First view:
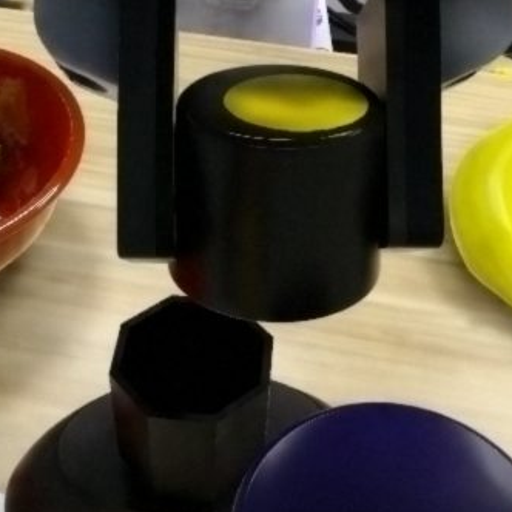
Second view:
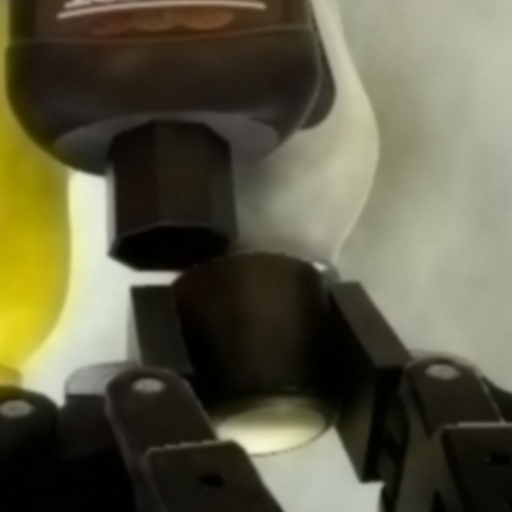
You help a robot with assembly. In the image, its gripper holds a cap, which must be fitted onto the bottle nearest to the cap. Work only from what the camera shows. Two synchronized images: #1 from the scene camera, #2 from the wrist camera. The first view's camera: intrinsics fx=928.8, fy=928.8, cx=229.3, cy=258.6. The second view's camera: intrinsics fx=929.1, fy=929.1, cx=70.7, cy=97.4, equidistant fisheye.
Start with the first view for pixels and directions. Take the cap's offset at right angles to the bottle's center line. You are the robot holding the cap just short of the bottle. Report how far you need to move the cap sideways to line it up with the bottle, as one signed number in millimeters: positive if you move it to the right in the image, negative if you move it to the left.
-12.0 mm
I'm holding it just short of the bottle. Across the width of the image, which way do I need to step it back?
To the left.
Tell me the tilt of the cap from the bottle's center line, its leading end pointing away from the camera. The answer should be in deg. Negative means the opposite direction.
-12.9
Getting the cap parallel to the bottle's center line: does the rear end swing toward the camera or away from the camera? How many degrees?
toward, 12.9 degrees
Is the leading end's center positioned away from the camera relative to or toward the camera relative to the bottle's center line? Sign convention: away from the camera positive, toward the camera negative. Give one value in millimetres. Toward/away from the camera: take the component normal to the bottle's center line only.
+7.3
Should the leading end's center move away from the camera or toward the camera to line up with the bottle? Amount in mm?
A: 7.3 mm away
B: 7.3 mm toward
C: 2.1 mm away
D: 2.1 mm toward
B
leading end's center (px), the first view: (273, 261)
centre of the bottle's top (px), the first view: (193, 354)
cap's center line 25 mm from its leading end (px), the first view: (279, 106)
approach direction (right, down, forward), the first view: [-0.02, 0.70, 0.71]
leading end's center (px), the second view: (244, 301)
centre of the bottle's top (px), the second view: (172, 248)
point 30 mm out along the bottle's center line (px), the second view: (179, 395)
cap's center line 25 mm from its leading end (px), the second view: (259, 421)
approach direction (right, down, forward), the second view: [0.00, -0.84, 0.54]
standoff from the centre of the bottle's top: 13.9 mm
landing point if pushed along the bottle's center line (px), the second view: (238, 234)
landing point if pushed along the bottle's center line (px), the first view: (269, 321)
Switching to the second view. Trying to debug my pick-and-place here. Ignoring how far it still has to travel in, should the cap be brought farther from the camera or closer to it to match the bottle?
Farther
